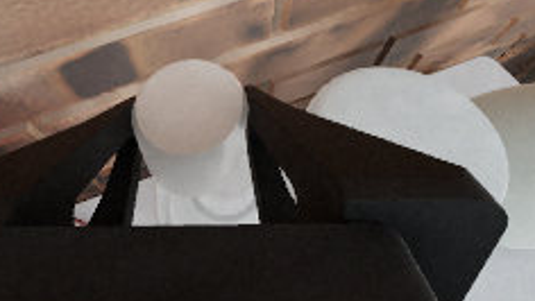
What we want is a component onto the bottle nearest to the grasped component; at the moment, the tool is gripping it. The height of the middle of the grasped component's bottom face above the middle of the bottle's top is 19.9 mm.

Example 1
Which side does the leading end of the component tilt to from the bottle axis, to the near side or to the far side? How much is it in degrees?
4° to the near side
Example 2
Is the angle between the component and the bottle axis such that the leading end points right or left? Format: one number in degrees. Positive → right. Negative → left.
-2
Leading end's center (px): (193, 145)
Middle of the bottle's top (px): (224, 161)
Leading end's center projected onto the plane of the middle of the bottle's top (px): (197, 162)
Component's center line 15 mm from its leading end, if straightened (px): (190, 129)
